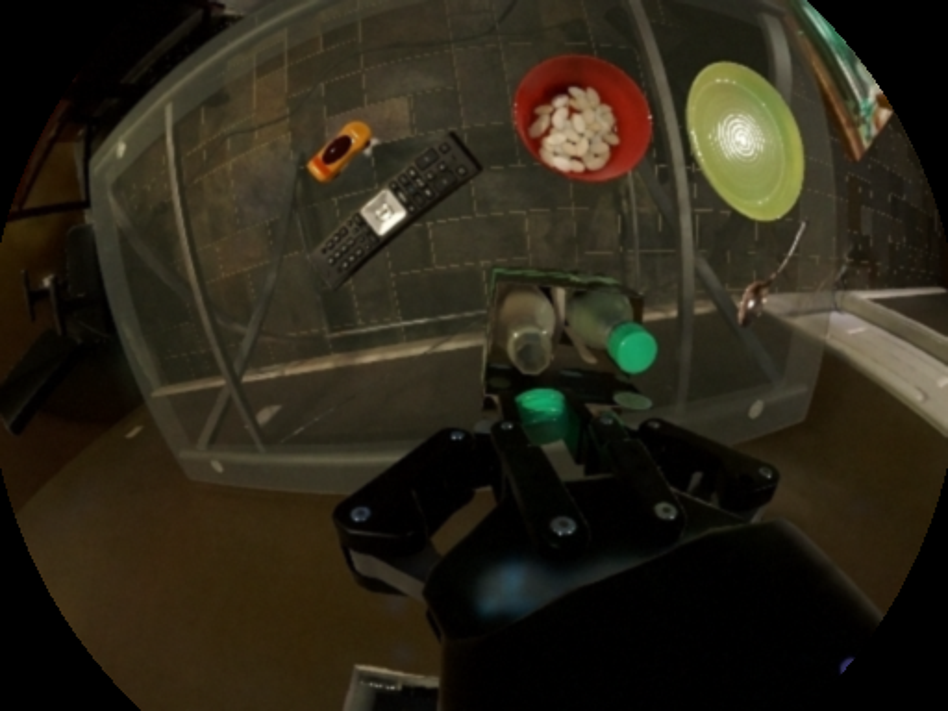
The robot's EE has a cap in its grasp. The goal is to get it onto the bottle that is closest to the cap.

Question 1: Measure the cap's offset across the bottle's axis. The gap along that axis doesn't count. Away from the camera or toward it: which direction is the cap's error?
Away from the camera.
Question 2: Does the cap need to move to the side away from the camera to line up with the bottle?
No
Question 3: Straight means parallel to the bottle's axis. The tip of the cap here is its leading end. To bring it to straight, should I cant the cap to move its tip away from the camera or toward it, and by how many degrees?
Tip away from the camera, 27°
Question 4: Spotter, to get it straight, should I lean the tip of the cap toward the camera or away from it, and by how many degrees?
Away from the camera, 27°
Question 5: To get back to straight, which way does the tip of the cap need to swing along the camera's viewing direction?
Away from the camera
